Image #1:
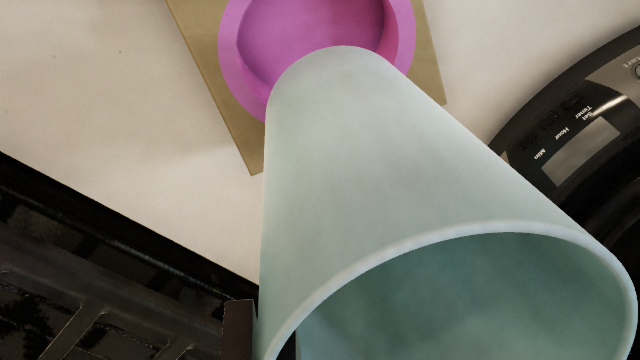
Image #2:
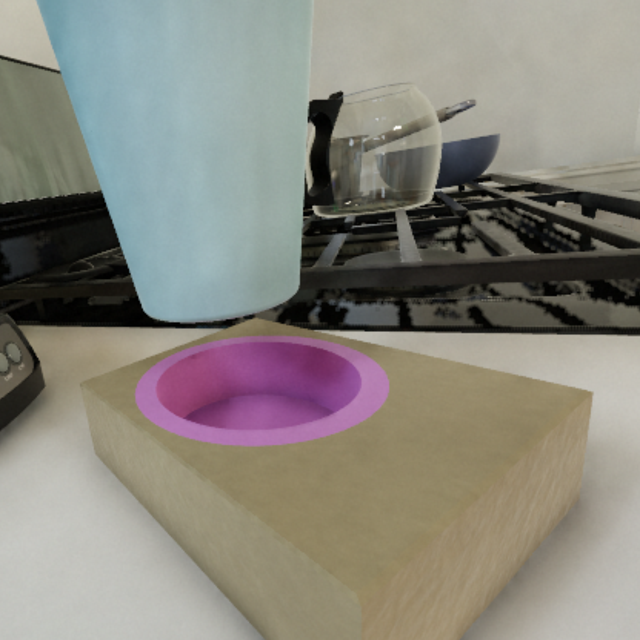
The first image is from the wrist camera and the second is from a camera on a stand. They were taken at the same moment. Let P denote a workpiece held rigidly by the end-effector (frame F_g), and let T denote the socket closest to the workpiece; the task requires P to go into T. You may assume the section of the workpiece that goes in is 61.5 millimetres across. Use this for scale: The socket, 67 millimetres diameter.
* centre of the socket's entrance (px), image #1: (318, 47)
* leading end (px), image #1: (335, 110)
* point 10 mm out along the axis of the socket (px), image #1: (322, 57)
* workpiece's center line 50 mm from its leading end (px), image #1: (367, 182)
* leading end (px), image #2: (218, 299)
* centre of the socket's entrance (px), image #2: (251, 376)
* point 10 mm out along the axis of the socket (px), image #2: (249, 349)
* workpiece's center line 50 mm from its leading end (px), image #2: (197, 156)
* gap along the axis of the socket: 25.3 mm
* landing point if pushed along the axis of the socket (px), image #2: (226, 362)
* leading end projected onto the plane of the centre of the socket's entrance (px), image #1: (325, 82)
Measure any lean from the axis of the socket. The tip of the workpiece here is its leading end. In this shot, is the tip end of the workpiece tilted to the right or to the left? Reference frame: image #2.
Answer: It's tilted to the right.
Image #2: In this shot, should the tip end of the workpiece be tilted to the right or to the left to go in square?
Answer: It should be tilted to the left.
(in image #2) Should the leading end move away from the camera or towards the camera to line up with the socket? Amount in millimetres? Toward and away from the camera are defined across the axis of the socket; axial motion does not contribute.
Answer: towards, 13.8 mm
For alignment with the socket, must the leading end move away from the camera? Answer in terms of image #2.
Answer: no
